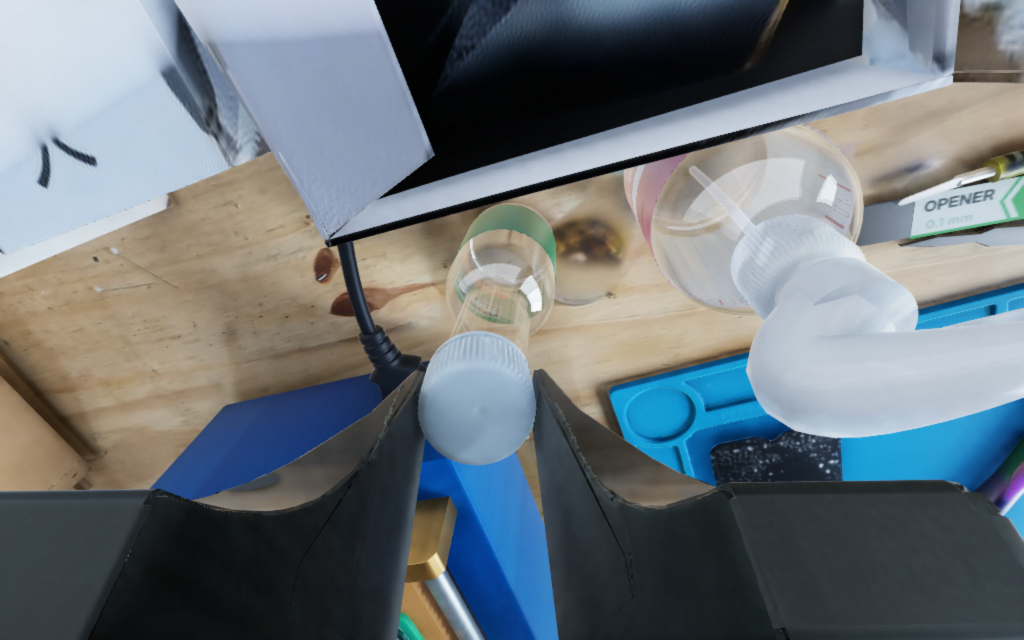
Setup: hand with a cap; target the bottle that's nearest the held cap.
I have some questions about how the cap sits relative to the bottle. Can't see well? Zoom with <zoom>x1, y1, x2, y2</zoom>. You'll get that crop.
<zoom>390, 300, 580, 490</zoom>
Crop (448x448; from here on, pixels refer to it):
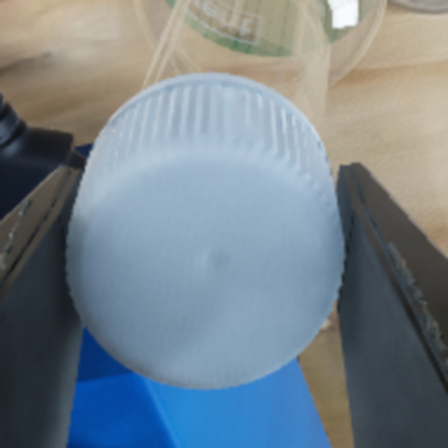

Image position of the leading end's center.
(209, 189)

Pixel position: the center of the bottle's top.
(229, 108)

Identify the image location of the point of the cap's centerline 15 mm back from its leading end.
(206, 239)

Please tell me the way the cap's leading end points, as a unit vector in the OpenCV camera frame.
[-0.04, -0.27, 0.96]

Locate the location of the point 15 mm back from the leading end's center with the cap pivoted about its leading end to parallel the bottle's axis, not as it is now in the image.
(192, 264)

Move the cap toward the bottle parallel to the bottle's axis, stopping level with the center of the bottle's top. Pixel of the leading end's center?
(226, 112)

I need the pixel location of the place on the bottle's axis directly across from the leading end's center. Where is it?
(212, 184)

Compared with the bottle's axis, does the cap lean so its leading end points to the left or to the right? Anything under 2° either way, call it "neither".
Left

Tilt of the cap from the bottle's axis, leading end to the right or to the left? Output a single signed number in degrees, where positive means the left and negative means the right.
+4

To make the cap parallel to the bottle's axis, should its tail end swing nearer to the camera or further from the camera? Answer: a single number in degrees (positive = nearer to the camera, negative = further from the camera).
-15

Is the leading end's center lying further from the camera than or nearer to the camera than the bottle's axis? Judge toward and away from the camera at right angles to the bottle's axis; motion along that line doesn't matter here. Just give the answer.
Further

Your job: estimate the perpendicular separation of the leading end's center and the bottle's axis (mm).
1.0 mm

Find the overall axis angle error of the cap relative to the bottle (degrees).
15°
